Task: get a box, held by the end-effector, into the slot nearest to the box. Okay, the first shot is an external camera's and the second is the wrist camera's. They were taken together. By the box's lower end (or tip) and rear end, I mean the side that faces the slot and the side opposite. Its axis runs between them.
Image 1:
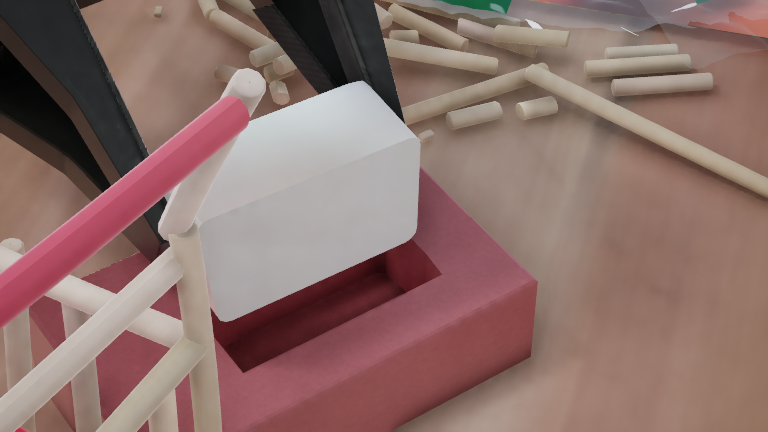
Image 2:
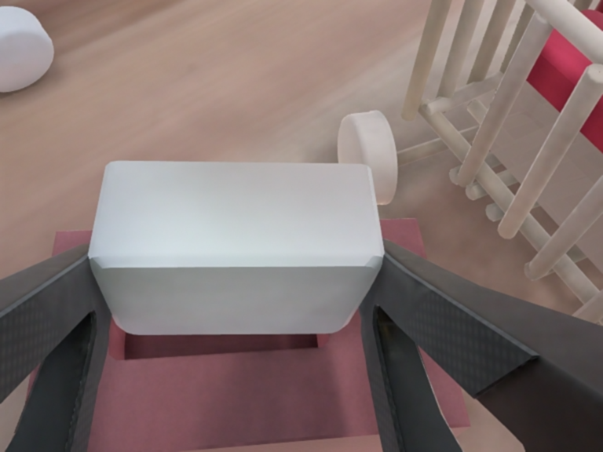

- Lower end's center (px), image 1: [292, 251]
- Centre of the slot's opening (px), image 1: [317, 288]
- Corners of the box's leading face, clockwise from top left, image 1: [172, 258], [357, 182], [410, 243], [220, 325]
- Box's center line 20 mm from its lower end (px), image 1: [289, 184]
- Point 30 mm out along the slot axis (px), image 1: [314, 190]
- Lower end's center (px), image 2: [238, 291]
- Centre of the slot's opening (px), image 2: [219, 307]
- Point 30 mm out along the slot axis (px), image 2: [212, 244]
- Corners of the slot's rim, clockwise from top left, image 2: [114, 270], [318, 261], [329, 346], [104, 361]
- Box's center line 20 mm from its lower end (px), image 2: [236, 243]
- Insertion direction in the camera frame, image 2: [-0.08, 0.55, 0.83]
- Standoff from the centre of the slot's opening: 12.8 mm
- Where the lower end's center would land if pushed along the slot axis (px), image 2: [239, 314]
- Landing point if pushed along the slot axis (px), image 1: [293, 291]

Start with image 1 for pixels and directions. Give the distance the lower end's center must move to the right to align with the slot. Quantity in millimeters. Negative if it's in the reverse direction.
+5.3

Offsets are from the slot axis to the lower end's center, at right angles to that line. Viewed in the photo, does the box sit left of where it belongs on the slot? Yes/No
Yes

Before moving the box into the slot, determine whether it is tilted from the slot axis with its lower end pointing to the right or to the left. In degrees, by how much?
0°

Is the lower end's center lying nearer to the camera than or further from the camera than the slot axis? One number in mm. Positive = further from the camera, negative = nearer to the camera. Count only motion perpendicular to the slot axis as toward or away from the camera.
-0.6

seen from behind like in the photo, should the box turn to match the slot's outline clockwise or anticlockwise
anticlockwise
